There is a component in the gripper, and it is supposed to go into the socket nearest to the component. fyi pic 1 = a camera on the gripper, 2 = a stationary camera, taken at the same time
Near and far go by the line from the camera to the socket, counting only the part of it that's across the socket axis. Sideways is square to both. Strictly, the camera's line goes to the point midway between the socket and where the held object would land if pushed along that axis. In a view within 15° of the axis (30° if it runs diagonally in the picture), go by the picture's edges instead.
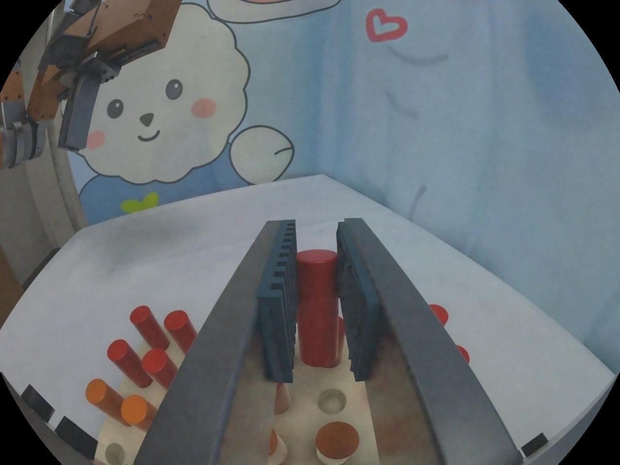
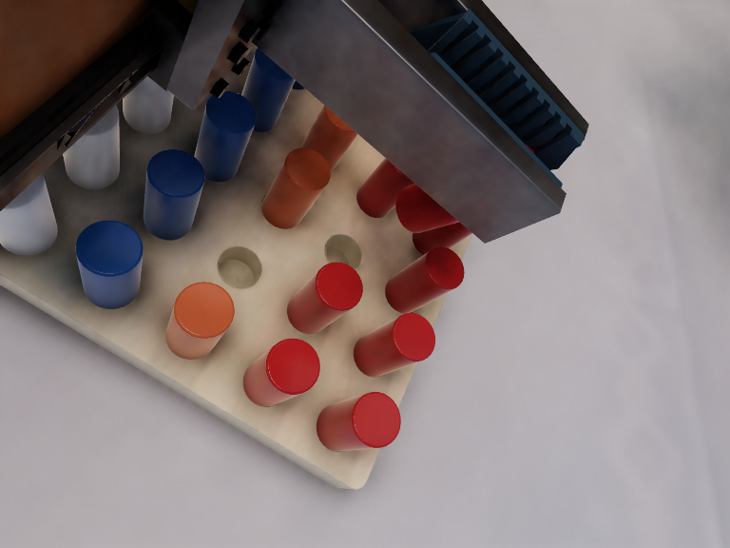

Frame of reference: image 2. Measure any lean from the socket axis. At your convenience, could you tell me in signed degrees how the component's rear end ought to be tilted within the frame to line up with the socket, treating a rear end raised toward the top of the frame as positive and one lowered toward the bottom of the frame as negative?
+17°
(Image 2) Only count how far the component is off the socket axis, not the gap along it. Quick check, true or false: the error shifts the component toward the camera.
False
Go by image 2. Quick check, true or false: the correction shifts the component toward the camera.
True
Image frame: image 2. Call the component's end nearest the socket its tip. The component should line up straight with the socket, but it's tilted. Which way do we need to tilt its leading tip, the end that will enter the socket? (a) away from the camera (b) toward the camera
a
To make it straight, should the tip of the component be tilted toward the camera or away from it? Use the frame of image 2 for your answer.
The tip should be tilted 4° away from the camera.
